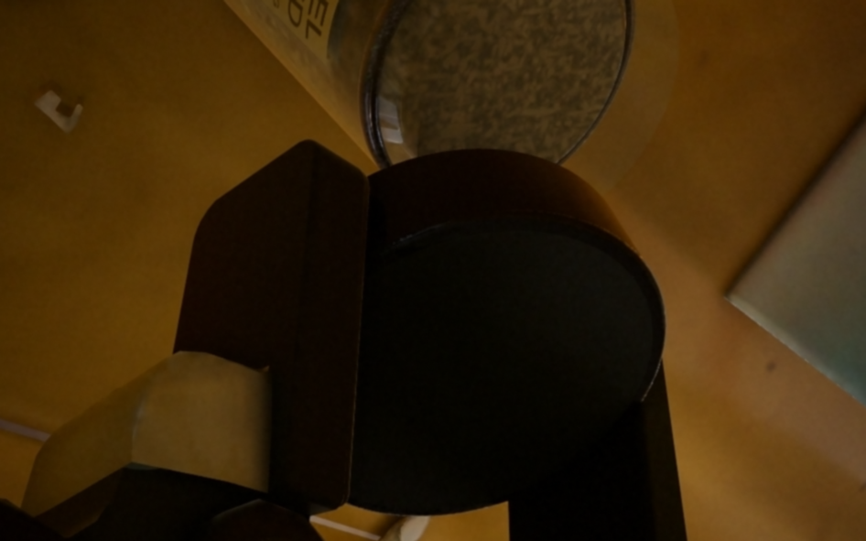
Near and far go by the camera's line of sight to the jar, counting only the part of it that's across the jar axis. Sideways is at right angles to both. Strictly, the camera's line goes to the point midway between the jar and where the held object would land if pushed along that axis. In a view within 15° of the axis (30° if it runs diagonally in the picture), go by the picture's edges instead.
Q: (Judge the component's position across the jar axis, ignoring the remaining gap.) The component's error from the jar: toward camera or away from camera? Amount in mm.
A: Toward camera, 4.2 mm.
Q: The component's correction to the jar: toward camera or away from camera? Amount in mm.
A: Away from camera, 4.2 mm.
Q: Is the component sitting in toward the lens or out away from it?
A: in
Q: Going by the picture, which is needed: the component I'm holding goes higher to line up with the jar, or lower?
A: higher
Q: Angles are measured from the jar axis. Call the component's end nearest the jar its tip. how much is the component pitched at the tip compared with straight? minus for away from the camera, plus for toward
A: -12.0°
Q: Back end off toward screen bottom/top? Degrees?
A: Toward screen bottom, 11.7°
